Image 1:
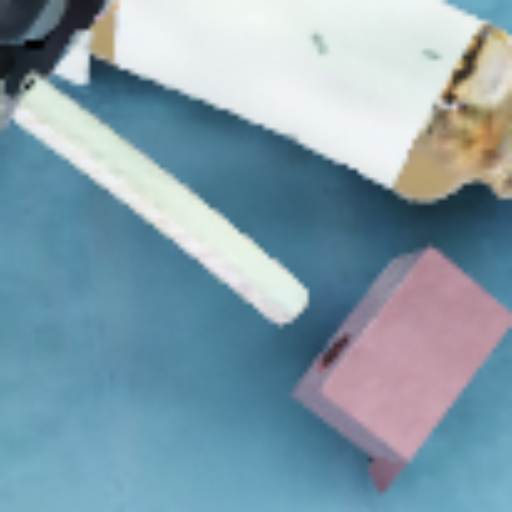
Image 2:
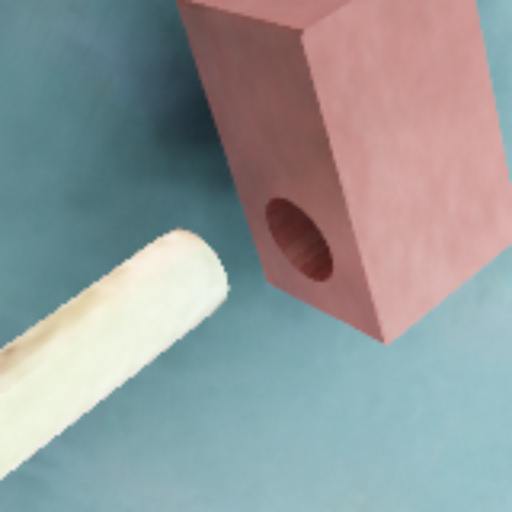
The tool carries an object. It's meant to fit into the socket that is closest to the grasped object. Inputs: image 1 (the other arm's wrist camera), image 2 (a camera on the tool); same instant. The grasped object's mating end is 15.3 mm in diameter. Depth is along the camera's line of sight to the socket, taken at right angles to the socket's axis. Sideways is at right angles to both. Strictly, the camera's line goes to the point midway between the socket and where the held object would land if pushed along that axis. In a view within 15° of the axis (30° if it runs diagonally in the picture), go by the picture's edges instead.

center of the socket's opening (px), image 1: (332, 353)
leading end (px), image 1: (295, 310)
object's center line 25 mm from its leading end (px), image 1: (236, 260)
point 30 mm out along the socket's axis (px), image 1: (258, 297)
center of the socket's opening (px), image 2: (298, 239)
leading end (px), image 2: (202, 262)
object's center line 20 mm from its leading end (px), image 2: (114, 328)
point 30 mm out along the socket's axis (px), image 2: (167, 335)
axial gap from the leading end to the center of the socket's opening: 17.4 mm
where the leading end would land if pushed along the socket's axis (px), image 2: (277, 210)
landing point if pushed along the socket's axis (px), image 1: (337, 342)
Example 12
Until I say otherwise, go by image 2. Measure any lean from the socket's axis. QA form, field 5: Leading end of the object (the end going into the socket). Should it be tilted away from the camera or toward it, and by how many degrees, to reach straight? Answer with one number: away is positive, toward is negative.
-6°
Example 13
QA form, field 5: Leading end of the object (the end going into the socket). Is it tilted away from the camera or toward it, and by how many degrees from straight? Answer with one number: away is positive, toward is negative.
6°
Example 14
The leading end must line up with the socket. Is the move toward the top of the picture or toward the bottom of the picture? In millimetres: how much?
6.5 mm down
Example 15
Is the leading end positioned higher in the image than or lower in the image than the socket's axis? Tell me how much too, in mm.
6.5 mm higher
